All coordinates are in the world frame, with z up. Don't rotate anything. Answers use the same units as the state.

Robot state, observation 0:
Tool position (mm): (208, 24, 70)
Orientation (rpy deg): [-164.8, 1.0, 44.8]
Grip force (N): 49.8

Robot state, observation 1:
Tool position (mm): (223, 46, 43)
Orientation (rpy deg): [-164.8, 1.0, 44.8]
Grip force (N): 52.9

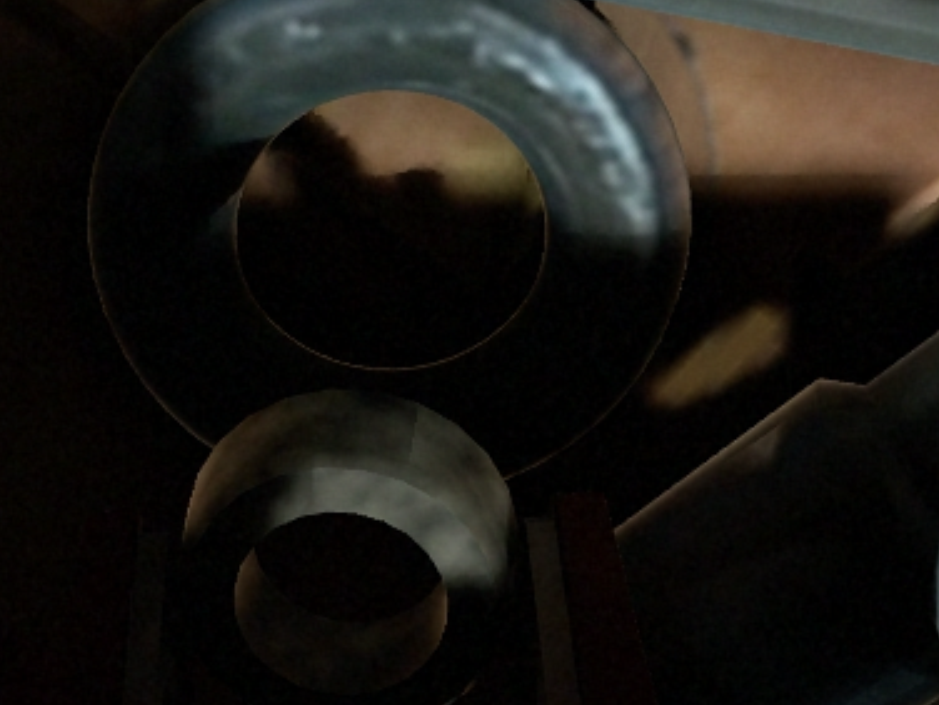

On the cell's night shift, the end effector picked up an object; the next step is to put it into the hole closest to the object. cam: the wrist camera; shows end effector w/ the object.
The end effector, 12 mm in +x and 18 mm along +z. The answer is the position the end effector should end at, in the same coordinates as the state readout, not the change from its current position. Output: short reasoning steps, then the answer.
Now at (223, 46, 43)
Move by (12, 0, 18)
x: 223 + 12 = 235
y: 46 + 0 = 46
z: 43 + 18 = 61
Final answer: (235, 46, 61)
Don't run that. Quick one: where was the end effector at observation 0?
(208, 24, 70)
